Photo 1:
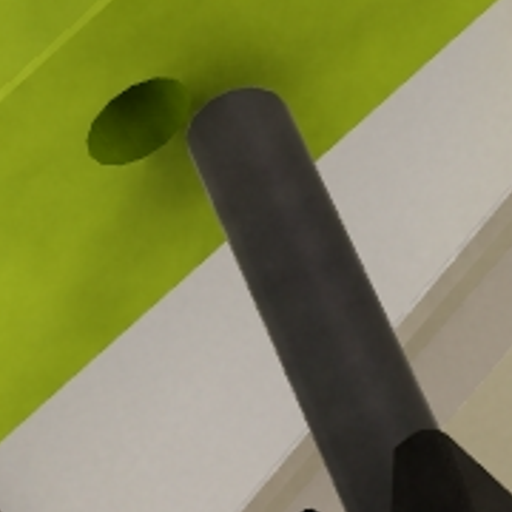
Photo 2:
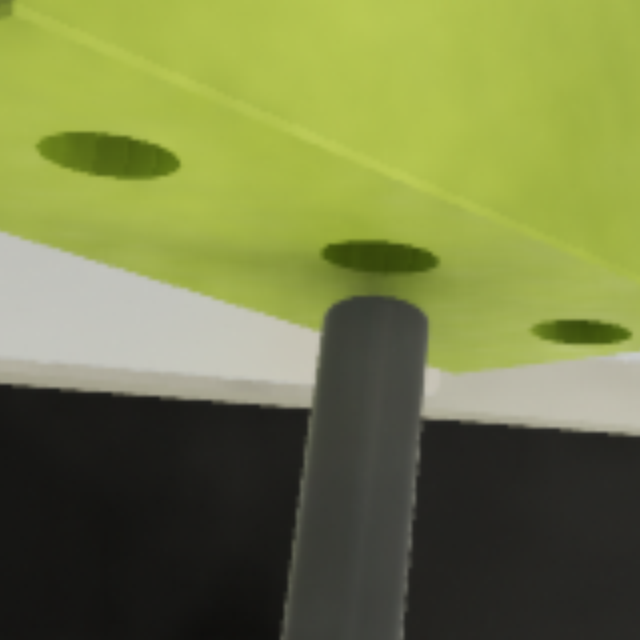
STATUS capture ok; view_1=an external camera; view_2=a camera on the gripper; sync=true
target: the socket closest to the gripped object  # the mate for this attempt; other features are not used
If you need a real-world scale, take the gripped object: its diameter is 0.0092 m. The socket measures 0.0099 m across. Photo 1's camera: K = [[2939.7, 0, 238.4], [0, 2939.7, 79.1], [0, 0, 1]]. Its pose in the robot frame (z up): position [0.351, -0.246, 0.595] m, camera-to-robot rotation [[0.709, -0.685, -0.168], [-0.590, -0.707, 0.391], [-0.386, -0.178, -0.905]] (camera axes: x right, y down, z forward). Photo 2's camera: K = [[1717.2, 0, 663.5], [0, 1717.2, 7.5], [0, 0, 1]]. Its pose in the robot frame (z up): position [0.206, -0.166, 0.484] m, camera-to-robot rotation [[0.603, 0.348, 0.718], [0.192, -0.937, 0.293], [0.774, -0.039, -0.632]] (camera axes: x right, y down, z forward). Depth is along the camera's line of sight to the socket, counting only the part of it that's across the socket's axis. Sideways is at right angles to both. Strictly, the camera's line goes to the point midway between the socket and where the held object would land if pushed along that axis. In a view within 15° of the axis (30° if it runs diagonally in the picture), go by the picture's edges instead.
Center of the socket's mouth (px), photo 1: [138, 122]
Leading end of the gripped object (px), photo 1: [234, 120]
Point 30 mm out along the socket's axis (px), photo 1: [324, 379]
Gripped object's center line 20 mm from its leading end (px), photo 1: [314, 297]
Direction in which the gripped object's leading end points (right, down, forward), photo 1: [-0.32, -0.69, 0.65]
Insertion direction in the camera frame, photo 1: [-0.50, -0.66, 0.57]
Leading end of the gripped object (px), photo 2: [377, 314]
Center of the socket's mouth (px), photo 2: [380, 257]
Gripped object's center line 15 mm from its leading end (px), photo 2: [359, 484]
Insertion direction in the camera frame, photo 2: [0.03, -0.91, 0.41]
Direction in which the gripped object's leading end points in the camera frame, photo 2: [0.00, -0.81, 0.59]
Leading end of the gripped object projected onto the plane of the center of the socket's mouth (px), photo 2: [380, 282]
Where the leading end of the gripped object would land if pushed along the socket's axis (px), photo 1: [217, 98]
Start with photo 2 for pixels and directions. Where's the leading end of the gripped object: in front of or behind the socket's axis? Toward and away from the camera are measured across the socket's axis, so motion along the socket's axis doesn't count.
Behind
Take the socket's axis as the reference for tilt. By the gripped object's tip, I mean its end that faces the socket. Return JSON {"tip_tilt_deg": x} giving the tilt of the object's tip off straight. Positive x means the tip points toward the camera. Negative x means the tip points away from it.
{"tip_tilt_deg": -12}
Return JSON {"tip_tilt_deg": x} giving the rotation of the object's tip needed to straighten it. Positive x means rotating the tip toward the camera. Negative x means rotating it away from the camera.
{"tip_tilt_deg": 12}
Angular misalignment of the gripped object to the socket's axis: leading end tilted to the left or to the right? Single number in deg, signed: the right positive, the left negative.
0
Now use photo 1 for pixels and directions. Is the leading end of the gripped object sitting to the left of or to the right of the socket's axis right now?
Right
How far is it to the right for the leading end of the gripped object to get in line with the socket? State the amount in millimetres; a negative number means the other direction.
-6
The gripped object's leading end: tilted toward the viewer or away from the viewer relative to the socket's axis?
Away
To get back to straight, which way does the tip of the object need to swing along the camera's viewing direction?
Toward the camera
